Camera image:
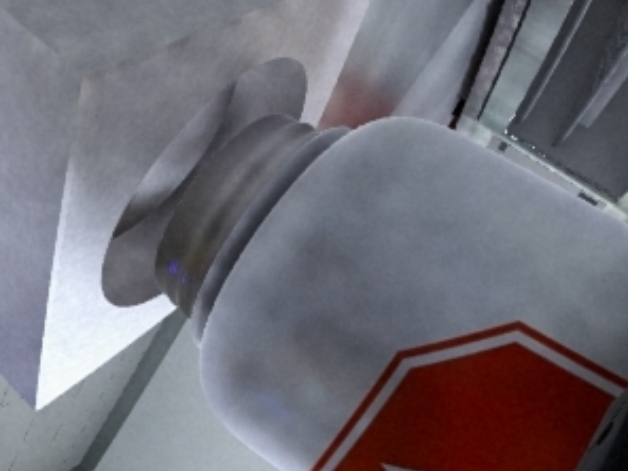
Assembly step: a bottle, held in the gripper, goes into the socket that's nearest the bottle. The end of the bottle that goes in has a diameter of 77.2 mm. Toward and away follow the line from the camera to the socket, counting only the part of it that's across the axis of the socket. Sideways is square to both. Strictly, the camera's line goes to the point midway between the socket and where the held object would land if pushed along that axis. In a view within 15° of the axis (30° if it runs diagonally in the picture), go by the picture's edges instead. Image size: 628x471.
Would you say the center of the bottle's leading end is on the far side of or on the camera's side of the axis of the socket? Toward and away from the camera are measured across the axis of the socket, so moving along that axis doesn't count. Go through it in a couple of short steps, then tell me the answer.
Leading end at [229, 206], socket at [214, 189]
Gap along the axis ≈ 3.7 mm
Pushed straight in, it lands at [218, 198]
Its miss has a component of 8.9 px away from the camera
Scale that way ≈ 1.23 px/mm
Offset = 8.9 / 1.23 = 7.2 mm
Final answer: far side
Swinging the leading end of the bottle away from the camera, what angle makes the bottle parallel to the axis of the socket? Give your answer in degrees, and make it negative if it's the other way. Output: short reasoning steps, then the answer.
If it were straight, the bottle would be seen about 73° from end-on
It's seen about 69° from end-on
Its tail end leans 73 - 69 = 4° towards the camera, so its leading end points away from the camera
Final answer: -4
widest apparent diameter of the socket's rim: 306 px
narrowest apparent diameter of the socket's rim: 104 px
